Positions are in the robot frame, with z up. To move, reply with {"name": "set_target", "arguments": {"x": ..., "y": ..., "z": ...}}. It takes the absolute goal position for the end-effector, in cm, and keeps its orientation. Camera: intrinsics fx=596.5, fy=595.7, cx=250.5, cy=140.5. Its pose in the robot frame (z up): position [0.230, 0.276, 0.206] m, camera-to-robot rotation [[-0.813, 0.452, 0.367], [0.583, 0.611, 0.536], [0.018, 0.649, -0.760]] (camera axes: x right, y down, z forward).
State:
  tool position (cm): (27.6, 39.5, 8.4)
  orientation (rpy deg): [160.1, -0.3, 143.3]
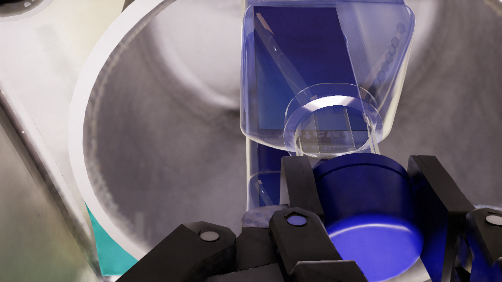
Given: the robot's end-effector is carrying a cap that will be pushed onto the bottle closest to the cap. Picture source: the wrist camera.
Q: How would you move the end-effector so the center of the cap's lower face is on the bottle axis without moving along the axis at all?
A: {"name": "set_target", "arguments": {"x": 27.9, "y": 39.4, "z": 8.4}}
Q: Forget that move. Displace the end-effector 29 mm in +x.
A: {"name": "set_target", "arguments": {"x": 30.5, "y": 39.5, "z": 8.4}}
